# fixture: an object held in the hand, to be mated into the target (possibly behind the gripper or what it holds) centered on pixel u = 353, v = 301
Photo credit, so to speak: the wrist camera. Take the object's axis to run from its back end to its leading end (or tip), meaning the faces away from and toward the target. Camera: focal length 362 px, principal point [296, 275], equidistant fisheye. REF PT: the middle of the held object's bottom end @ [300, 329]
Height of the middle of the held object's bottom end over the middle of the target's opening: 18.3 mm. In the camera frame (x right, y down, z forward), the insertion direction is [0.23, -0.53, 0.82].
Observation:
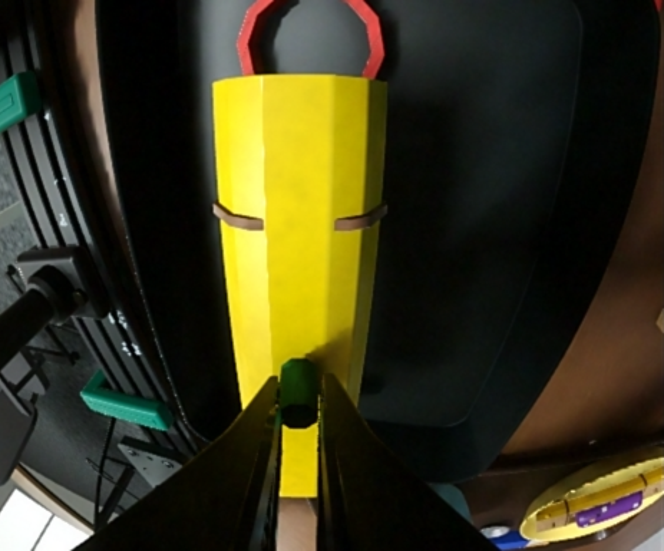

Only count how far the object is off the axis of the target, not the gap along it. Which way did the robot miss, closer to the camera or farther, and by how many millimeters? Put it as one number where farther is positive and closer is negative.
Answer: +3 mm

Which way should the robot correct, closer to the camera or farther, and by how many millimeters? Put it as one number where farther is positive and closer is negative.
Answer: -3 mm

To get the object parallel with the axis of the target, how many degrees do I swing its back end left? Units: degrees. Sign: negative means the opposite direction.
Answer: +11

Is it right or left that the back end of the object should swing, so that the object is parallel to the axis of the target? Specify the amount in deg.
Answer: left, 11 degrees

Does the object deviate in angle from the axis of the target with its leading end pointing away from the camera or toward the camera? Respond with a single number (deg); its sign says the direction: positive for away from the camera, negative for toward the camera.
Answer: +7

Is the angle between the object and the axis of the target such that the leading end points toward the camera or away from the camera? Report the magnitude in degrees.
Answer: away, 7 degrees

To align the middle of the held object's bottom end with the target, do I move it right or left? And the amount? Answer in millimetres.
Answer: right, 15 mm

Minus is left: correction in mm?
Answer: 15 mm
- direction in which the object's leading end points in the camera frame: [0.02, -0.46, 0.89]
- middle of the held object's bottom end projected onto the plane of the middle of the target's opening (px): [311, 297]
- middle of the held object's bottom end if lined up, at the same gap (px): [347, 335]
